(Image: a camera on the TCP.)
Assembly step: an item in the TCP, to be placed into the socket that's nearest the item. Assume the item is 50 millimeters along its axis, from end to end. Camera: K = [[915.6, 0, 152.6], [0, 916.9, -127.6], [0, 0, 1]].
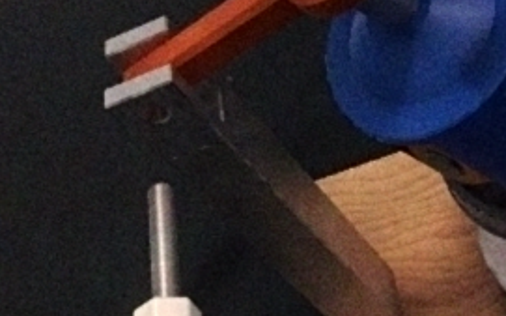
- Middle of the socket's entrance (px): (156, 114)
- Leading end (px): (160, 187)
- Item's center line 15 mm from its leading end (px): (164, 249)
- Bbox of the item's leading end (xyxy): [148, 180, 173, 194]
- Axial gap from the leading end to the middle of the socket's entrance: 25.6 mm
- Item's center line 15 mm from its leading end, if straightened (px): (163, 249)
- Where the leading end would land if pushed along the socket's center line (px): (157, 96)
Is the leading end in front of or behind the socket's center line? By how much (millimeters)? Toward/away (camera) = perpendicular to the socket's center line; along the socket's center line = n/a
7.5 mm in front
